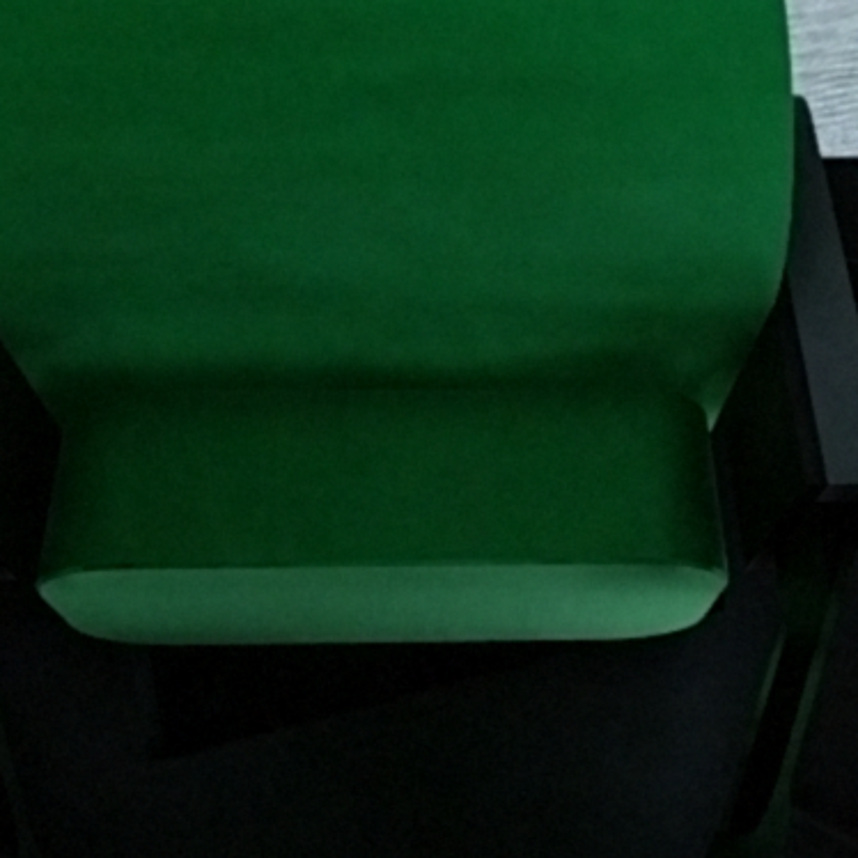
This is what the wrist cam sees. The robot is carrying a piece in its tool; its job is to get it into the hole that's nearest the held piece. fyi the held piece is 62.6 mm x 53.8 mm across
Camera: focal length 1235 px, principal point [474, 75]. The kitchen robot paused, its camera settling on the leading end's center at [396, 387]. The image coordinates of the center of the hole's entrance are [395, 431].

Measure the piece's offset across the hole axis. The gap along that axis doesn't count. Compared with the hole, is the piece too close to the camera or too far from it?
Too far
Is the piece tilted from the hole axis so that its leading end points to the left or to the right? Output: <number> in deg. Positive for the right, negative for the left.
2.2
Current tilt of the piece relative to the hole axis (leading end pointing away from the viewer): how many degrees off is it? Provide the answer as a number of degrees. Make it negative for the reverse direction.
0.9
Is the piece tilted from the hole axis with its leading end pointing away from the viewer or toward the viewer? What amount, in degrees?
Away, 0.9 degrees
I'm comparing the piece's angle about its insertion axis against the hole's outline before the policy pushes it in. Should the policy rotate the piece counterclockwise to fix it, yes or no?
Yes.
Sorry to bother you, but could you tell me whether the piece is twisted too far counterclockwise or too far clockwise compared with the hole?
Clockwise
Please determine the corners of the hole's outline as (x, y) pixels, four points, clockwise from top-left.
[95, 278], [584, 185], [736, 606], [136, 767]
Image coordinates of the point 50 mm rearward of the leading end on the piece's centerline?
[382, 148]
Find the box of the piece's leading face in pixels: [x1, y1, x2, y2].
[105, 184, 676, 646]
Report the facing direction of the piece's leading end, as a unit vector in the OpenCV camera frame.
[-0.03, 0.59, 0.81]
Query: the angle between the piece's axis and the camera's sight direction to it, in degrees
22.2 degrees
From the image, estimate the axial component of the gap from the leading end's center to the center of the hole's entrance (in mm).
5.1 mm
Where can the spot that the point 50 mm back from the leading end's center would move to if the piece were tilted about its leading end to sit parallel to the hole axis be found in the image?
[405, 140]
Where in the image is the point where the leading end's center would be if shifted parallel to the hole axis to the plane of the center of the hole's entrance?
[396, 405]
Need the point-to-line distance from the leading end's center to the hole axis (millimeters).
3.2 mm
